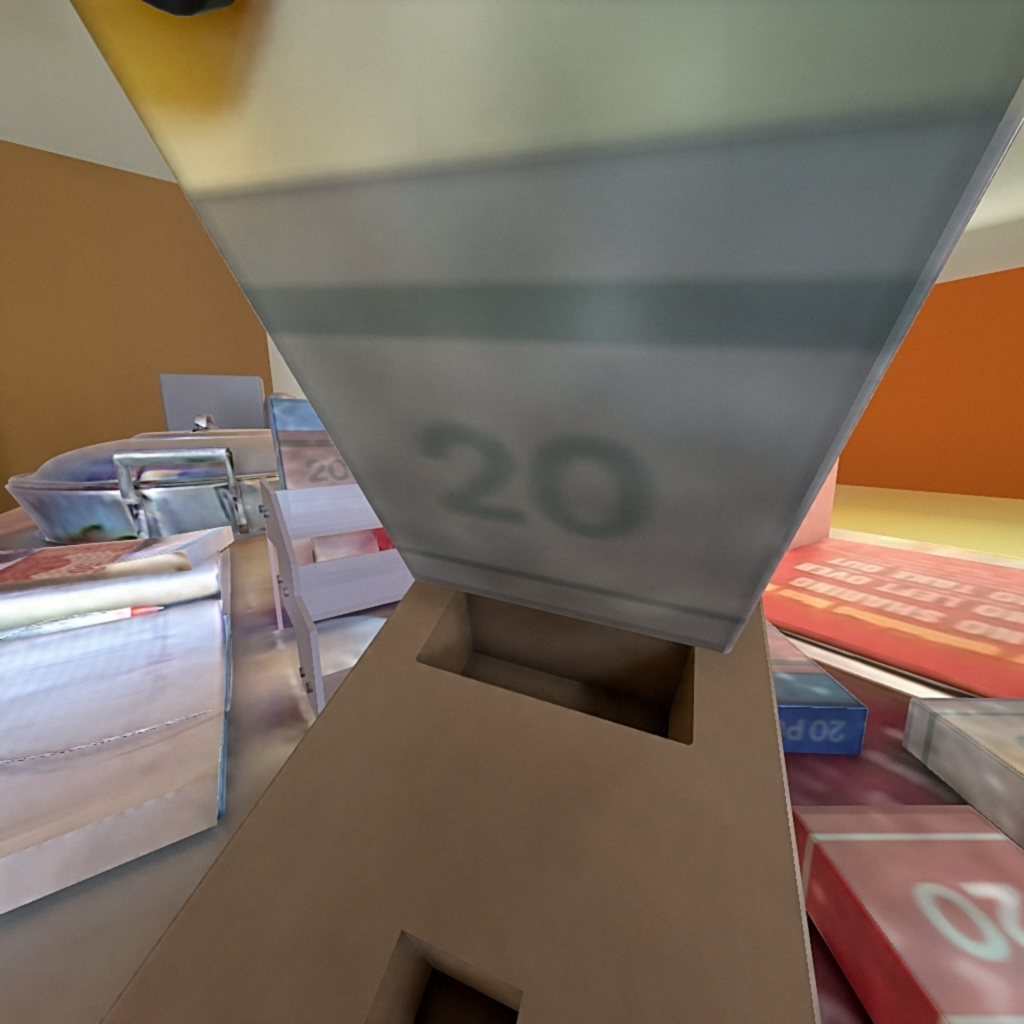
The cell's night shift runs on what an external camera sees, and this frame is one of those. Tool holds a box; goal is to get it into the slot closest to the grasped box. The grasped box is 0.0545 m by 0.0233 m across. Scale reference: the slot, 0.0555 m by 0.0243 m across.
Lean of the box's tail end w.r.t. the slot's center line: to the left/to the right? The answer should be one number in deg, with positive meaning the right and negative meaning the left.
-5

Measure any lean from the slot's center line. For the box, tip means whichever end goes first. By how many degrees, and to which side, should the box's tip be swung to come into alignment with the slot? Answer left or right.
5 degrees, left

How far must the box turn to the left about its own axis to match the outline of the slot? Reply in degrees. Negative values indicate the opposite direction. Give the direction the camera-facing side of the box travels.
-1

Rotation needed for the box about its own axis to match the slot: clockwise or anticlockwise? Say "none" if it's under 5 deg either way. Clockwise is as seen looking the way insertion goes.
none

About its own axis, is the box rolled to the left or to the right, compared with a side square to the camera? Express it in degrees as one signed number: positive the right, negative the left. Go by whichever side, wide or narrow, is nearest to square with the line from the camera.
-18
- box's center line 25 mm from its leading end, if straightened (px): (577, 432)

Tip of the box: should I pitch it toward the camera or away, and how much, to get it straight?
Toward, 13°

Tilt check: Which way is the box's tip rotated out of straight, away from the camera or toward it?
The tip is rotated 13° away from the camera.
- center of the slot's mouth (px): (556, 648)

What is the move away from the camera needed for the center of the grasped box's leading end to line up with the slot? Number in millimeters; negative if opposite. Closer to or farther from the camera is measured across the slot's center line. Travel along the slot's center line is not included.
-2.0

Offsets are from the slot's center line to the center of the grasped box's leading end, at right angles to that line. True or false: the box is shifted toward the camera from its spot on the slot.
False
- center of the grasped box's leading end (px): (569, 557)
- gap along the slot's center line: 24.9 mm
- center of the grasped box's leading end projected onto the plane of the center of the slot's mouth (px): (564, 641)
